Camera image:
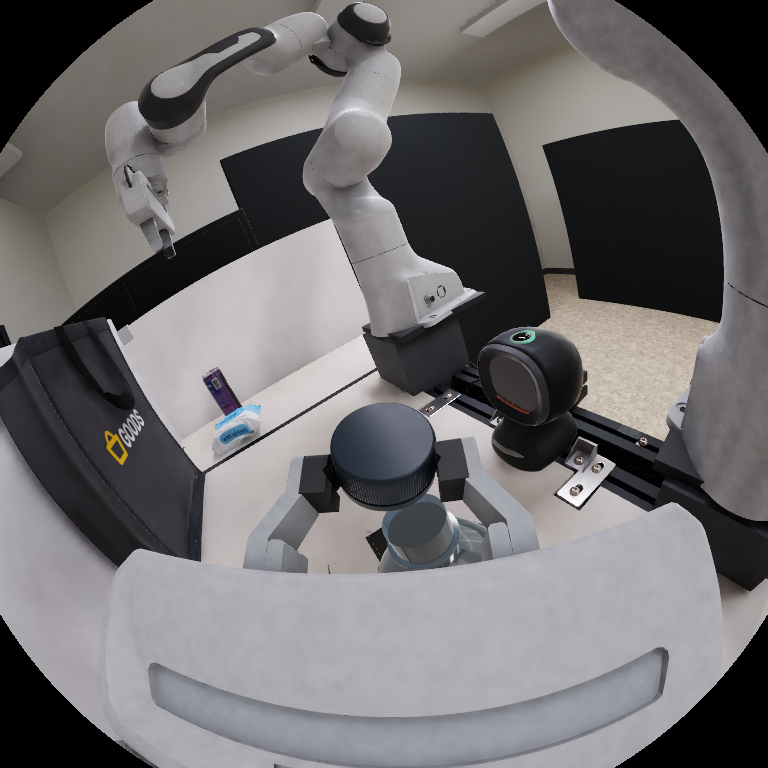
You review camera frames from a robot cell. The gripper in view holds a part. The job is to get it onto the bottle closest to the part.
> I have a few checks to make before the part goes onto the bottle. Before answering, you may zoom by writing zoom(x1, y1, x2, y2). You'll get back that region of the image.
zoom(320, 410, 490, 580)
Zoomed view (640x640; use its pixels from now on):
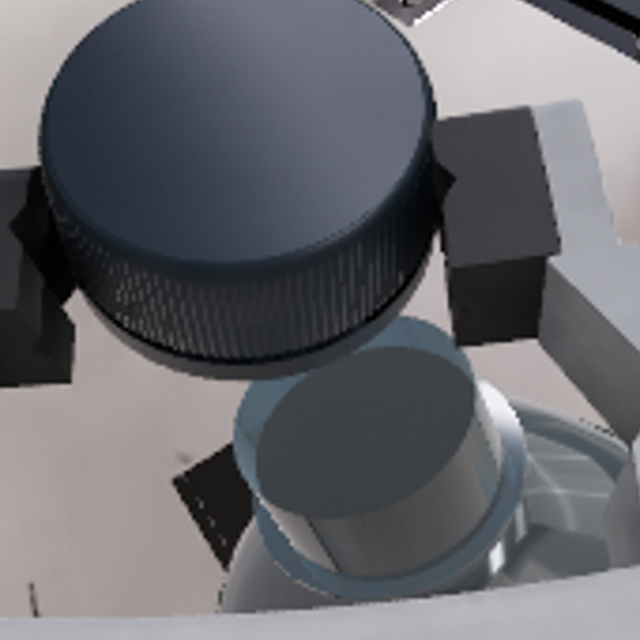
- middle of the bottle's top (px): (351, 410)
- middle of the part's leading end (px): (250, 219)
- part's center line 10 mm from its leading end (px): (242, 161)
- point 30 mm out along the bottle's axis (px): (272, 262)
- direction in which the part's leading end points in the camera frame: [0.09, 0.78, 0.62]
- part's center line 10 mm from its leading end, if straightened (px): (216, 152)
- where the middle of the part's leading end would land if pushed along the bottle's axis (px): (357, 420)
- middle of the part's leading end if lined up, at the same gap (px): (245, 210)
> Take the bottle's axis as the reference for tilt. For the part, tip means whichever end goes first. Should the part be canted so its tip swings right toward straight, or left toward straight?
Right
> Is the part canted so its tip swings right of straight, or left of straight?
Left
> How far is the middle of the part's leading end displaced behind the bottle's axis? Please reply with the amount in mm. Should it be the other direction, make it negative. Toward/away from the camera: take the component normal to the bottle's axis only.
-1.8
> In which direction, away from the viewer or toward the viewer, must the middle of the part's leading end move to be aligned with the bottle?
away
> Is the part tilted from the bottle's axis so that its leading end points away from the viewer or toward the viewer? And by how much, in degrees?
15° away
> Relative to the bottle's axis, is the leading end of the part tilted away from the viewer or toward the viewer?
away
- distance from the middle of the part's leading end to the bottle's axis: 1.8 mm
